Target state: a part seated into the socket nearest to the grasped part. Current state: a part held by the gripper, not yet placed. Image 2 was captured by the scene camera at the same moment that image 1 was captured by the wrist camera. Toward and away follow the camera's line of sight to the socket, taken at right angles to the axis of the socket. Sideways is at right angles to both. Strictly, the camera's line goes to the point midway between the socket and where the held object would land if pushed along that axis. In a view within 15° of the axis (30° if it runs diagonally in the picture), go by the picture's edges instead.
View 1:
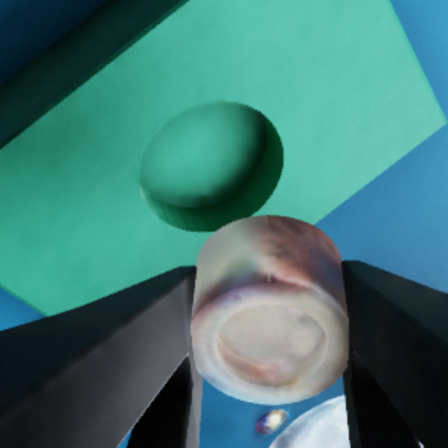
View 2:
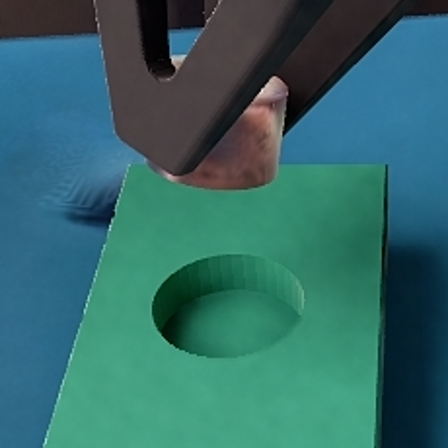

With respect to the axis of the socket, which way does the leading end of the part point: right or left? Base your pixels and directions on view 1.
Right

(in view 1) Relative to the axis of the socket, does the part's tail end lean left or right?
Left

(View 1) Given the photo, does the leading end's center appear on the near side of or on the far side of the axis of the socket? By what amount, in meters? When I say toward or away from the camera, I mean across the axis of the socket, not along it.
Far side, 0.0002 m
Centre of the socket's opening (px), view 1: (213, 170)
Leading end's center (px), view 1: (269, 272)
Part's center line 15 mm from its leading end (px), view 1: (270, 347)
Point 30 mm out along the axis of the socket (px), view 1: (270, 269)
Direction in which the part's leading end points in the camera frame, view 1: [-0.05, -0.61, 0.79]
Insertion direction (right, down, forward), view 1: [-0.39, -0.56, 0.73]
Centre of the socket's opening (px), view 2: (227, 302)
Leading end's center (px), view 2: (211, 165)
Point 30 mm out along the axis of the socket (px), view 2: (212, 168)
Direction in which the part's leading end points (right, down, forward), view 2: [-0.12, 0.90, 0.43]
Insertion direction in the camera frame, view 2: [0.10, 0.74, 0.66]
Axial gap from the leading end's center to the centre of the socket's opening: 0.0304 m
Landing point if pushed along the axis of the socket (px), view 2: (227, 301)
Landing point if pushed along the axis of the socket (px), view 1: (211, 172)
